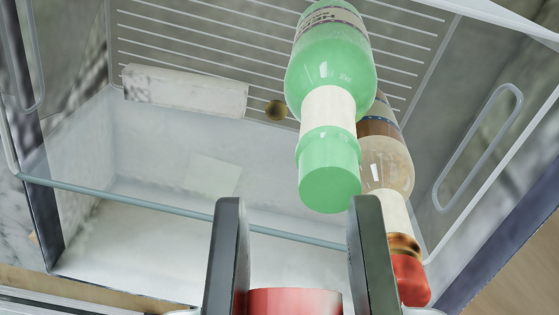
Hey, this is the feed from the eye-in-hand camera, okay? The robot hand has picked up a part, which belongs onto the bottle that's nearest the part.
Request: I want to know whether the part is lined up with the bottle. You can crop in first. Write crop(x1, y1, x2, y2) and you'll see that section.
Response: crop(160, 55, 420, 315)
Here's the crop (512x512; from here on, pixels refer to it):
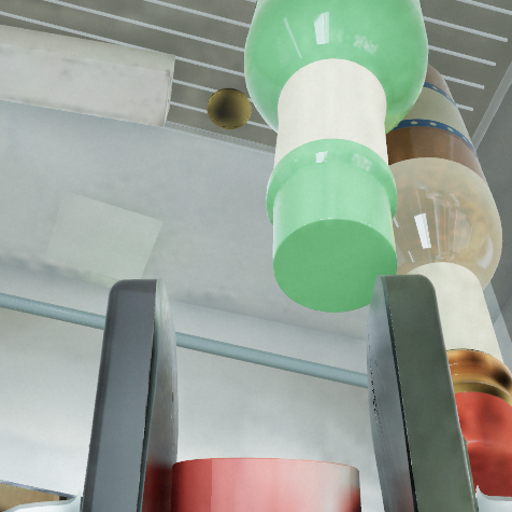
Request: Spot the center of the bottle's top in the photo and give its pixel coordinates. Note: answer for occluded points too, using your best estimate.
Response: (334, 268)
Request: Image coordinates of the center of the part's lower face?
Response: (265, 467)
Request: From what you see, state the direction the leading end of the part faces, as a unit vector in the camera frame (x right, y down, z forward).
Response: [0.03, -0.90, 0.43]
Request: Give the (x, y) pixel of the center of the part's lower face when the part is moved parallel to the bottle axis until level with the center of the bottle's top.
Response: (272, 277)
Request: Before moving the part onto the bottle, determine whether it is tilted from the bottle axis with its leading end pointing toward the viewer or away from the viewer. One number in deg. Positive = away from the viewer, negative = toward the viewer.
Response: -29
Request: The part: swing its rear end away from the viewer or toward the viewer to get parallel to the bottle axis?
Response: Toward
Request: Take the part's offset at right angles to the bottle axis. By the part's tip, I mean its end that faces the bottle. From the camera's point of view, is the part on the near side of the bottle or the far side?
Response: The far side.
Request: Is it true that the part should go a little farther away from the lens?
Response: No
